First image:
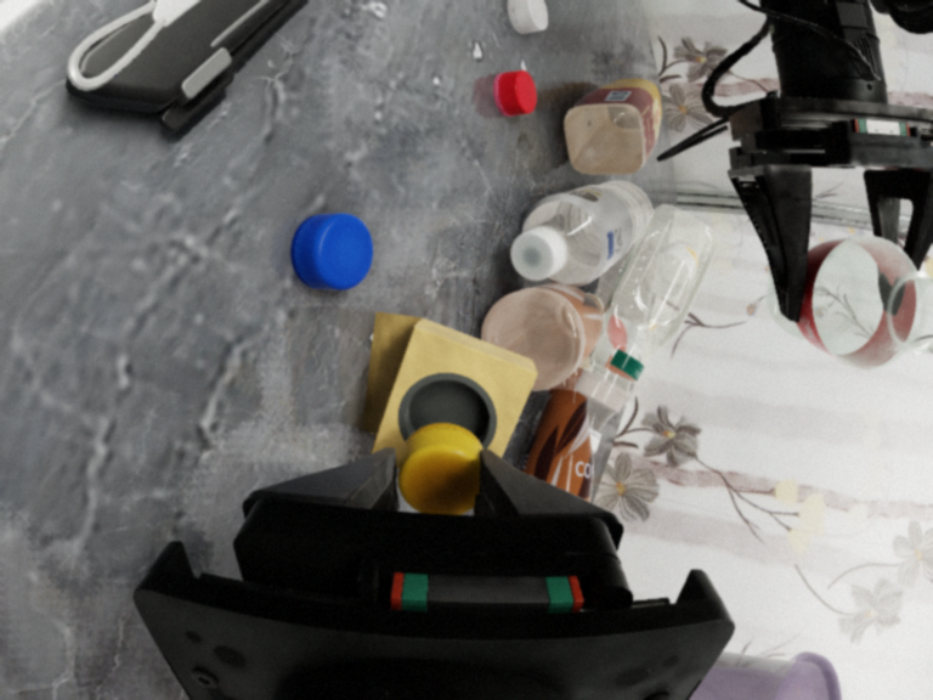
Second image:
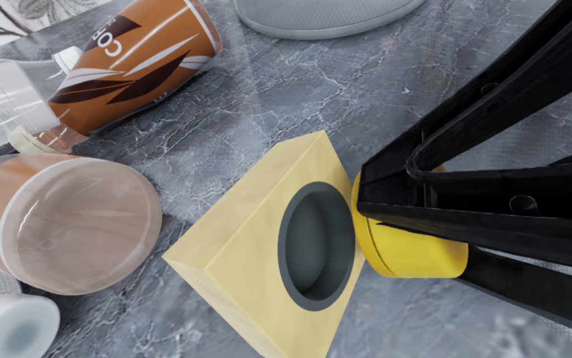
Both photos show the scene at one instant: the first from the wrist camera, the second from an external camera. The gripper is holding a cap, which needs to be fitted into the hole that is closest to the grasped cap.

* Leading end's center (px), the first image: (442, 459)
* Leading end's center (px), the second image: (381, 219)
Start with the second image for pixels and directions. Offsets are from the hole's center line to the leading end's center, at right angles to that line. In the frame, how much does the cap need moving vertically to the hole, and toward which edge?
7.9 mm, toward the bottom edge
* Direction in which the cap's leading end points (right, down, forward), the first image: [-0.03, -0.32, 0.95]
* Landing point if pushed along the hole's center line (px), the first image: (447, 441)
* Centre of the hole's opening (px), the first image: (447, 421)
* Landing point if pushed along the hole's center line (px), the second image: (329, 218)
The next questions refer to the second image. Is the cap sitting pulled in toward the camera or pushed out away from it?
Pushed out away from the camera, 3.2 mm.
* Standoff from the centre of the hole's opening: 1.75 cm
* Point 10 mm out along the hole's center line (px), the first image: (444, 430)
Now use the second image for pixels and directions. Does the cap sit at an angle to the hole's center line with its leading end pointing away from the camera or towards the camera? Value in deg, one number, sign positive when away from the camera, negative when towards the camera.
1
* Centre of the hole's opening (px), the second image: (323, 243)
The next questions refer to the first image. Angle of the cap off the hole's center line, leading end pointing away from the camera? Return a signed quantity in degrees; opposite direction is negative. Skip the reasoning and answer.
-6
